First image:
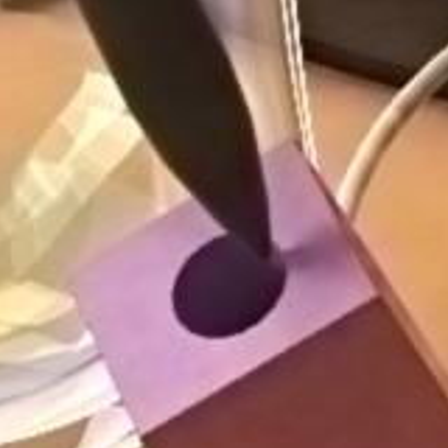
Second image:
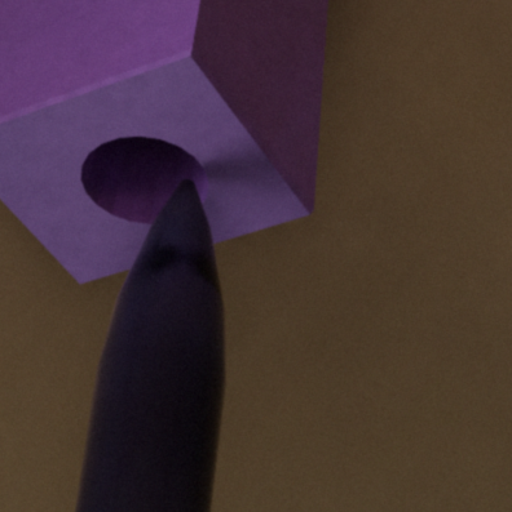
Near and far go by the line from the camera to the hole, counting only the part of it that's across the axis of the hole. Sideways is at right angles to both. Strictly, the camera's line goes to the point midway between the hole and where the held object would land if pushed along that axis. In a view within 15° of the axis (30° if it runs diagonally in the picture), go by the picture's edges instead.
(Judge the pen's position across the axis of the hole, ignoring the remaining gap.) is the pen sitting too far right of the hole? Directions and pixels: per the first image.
yes
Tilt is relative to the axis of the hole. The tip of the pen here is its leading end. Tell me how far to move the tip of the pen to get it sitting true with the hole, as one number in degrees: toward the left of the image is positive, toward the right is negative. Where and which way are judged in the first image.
-6.1°
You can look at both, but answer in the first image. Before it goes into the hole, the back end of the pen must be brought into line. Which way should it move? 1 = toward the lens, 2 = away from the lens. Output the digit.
1
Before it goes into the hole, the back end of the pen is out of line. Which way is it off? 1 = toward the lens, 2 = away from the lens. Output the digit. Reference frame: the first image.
2
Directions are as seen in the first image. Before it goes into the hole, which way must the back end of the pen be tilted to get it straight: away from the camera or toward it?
The back end must be tilted 5.5° toward the camera.
